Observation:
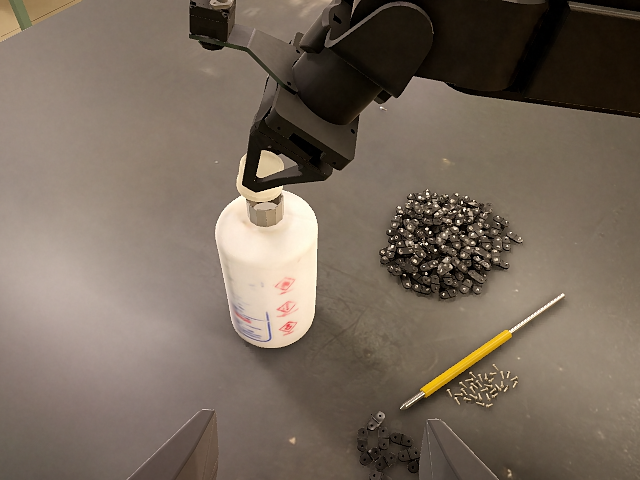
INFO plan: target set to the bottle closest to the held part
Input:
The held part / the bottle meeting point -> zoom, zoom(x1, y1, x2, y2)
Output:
zoom(230, 140, 330, 240)
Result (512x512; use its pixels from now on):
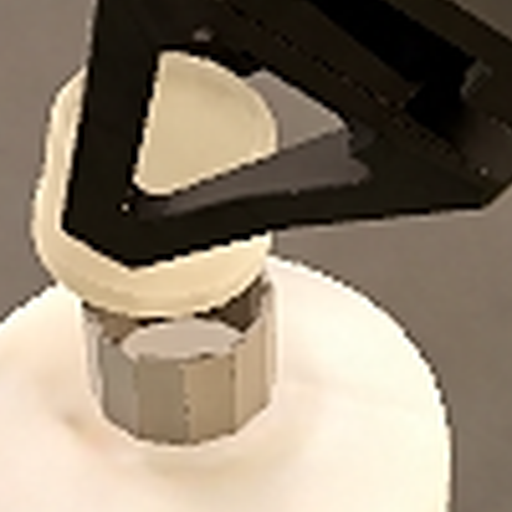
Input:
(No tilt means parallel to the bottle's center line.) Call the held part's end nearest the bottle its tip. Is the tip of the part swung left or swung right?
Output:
It's swung left.
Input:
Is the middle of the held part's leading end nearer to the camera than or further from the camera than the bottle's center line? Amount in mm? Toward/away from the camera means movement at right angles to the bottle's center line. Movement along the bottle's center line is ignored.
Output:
8 mm further
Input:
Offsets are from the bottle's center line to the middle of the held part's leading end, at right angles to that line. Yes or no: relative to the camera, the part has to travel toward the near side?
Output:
Yes
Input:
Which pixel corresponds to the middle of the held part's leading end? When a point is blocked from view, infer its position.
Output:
(152, 233)
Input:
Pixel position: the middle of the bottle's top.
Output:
(178, 294)
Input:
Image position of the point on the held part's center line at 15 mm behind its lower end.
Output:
(160, 170)
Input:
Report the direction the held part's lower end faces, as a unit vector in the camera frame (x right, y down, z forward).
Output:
[-0.18, 0.62, 0.77]
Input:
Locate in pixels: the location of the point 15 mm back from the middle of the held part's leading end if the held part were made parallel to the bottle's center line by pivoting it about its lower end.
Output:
(147, 168)
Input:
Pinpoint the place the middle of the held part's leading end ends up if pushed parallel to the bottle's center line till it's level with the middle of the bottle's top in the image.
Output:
(154, 260)
